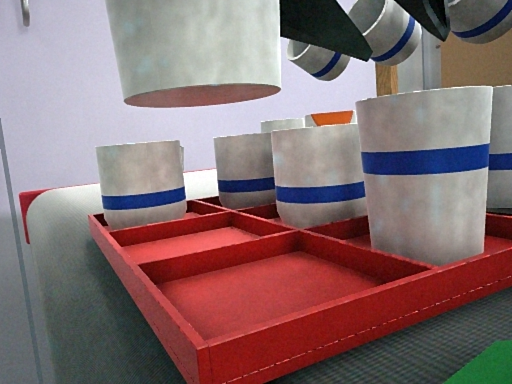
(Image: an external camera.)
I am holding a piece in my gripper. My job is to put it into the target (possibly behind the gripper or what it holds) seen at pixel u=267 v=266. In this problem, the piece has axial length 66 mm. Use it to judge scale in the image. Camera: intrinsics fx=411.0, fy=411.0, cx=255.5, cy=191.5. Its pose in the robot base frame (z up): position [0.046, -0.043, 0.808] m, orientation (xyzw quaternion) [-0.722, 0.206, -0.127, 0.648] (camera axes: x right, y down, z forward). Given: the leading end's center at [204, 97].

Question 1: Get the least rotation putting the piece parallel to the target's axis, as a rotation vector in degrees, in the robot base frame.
[1, 0, 0]

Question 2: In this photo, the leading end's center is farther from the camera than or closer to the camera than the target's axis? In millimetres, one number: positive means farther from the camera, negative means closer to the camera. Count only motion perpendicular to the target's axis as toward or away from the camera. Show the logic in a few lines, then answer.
Leading end at [204, 97], target at [267, 266]
Gap along the axis ≈ 57.1 mm
Pushed straight in, it lands at [223, 289]
Its miss has a component of 19.1 px closer to the camera
Scale that way ≈ 1.01 px/mm
Offset = 19.1 / 1.01 = 18.9 mm
=> -18.9

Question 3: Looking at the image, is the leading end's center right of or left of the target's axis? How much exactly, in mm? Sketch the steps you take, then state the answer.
Leading end at [204, 97], target at [267, 266]
Gap along the axis ≈ 57.1 mm
Pushed straight in, it lands at [223, 289]
Its miss has a component of 46.2 px left
Scale that way ≈ 3.07 px/mm
Offset = 46.2 / 3.07 = 15.0 mm
=> Left, 15.0 mm

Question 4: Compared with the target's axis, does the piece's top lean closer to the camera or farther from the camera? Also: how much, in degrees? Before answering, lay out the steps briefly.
Leading end at [204, 97]
20 mm back along its center line: [196, 25]
If it were straight, that would be at [196, 24]
The difference has a component of 0.3 px farther from the camera
At about 1.05 px/mm, that's 0.3 / 1.05 = 0.3 mm
Its top leans asin(0.3 / 20) = 1° that way, so its leading end points closer to the camera
=> Farther, 1°

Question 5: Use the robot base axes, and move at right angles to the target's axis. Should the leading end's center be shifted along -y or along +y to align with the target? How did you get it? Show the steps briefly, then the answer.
Move right ≈ 15.0 mm, along [0.91, -0.42, 0.00]
Move farther from the camera ≈ 18.8 mm, along [0.42, 0.91, 0.00]
y: 15.0 × -0.42 + 18.8 × 0.91 = 10.8 mm
=> +y

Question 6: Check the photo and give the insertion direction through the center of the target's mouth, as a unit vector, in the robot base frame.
[0.00, 0.00, -1.00]

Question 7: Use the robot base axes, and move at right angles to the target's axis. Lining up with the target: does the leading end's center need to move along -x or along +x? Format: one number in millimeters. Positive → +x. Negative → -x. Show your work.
Move right ≈ 15.0 mm, along [0.91, -0.42, 0.00]
Move farther from the camera ≈ 18.8 mm, along [0.42, 0.91, 0.00]
x: 15.0 × 0.91 + 18.8 × 0.42 = 21.5 mm
=> +21.5

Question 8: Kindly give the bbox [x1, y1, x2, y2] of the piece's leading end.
[123, 84, 281, 107]

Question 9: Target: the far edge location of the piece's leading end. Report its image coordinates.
[209, 105]

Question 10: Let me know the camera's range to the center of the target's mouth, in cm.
14.6 cm

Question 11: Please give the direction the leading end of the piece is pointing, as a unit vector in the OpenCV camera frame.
[0.09, 0.99, 0.11]

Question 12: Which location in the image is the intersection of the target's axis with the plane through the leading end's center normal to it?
[253, 100]
